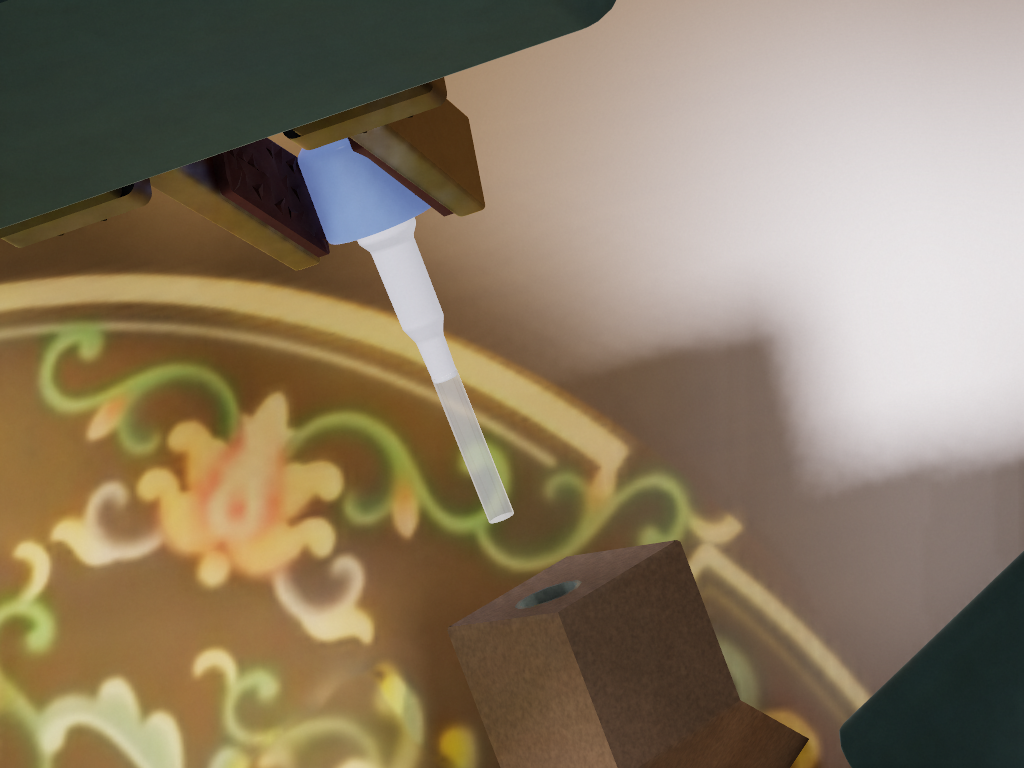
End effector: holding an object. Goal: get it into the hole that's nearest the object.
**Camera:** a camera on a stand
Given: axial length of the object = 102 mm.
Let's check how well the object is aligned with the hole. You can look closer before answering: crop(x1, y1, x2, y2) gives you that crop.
crop(380, 360, 740, 720)
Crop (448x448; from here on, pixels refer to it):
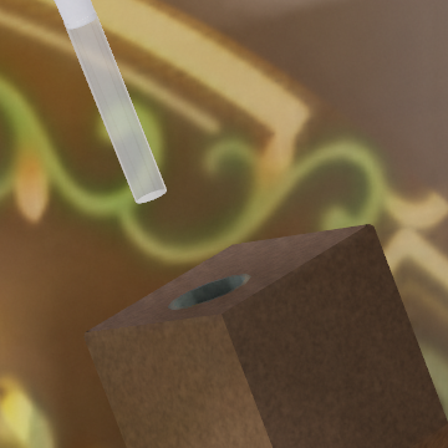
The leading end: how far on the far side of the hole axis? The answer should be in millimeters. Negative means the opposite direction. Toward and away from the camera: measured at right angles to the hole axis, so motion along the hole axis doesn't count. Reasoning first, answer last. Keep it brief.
Leading end at [151, 196], hole at [209, 291]
Gap along the axis ≈ 14.1 mm
Pushed straight in, it lands at [186, 287]
Its miss has a component of 12.4 px further from the camera
Scale that way ≈ 1.41 px/mm
Offset = 12.4 / 1.41 = 8.8 mm
Answer: 8.8
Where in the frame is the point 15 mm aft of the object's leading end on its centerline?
[113, 100]
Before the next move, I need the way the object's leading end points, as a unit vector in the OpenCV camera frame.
[0.36, 0.91, 0.19]
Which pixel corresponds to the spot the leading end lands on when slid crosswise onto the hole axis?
[173, 199]
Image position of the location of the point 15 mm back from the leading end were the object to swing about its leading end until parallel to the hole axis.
[114, 99]
